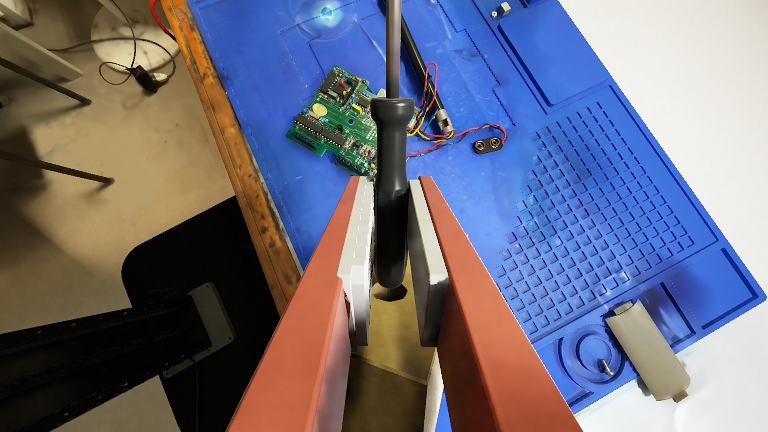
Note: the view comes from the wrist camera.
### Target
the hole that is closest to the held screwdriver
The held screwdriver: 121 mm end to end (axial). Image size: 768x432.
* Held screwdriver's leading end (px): (389, 281)
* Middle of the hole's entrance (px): (389, 290)
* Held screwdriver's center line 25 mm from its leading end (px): (390, 220)
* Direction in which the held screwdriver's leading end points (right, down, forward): [0.00, 0.87, 0.49]
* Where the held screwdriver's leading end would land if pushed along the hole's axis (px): (389, 286)
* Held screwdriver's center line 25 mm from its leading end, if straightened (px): (392, 213)
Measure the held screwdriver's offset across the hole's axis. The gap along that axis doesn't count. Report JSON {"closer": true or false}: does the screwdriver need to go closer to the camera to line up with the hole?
{"closer": true}
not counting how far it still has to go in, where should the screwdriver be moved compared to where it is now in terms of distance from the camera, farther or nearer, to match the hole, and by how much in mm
nearer, 2.6 mm
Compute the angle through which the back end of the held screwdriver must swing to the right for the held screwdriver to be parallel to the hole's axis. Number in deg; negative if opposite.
1
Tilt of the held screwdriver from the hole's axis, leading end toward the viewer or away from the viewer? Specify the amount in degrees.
14° away
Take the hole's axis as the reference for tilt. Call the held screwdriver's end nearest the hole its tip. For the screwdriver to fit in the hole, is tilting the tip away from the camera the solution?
No
